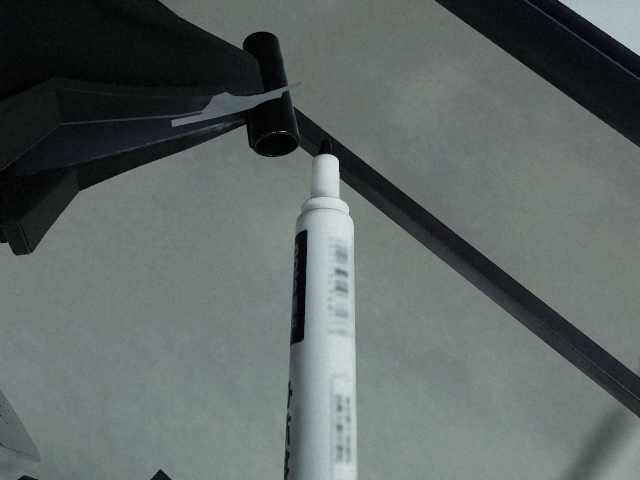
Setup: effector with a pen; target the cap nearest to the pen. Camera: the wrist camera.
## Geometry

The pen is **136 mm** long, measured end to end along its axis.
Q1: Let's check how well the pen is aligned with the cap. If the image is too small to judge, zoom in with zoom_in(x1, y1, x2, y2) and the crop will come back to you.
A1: zoom_in(200, 20, 440, 260)
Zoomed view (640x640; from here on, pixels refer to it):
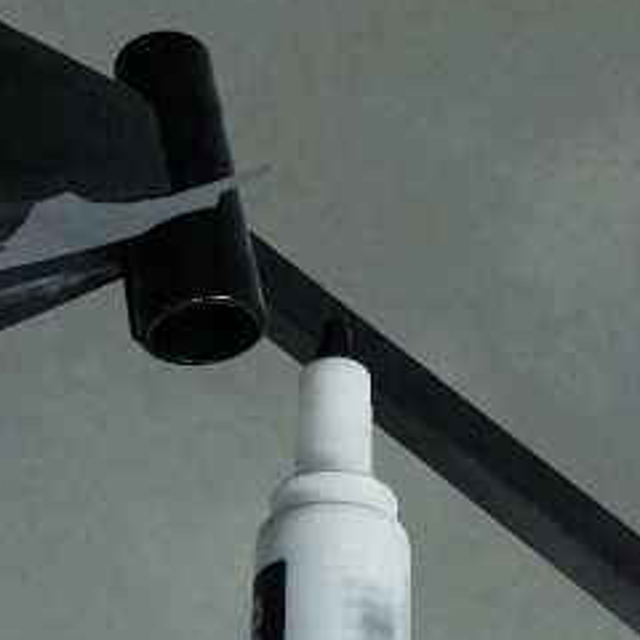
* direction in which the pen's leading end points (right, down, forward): [0.02, -0.89, 0.46]
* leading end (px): (335, 317)
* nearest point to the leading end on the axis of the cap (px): (208, 367)
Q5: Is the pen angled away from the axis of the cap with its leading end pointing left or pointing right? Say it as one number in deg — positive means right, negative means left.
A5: +9.8
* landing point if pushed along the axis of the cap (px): (329, 283)
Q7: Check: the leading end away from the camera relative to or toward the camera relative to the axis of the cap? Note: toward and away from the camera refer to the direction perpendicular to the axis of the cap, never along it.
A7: toward
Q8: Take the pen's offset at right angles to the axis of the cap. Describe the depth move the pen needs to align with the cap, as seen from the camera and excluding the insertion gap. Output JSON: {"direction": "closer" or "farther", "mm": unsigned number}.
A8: {"direction": "farther", "mm": 5.9}
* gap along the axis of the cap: 4.1 mm
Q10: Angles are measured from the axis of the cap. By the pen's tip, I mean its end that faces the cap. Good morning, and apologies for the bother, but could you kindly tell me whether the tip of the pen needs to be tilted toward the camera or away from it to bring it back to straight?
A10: Toward
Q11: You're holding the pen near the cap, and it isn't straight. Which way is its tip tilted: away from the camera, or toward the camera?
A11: away
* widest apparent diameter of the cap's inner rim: 107 px
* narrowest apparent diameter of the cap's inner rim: 54 px
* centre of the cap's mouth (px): (203, 334)
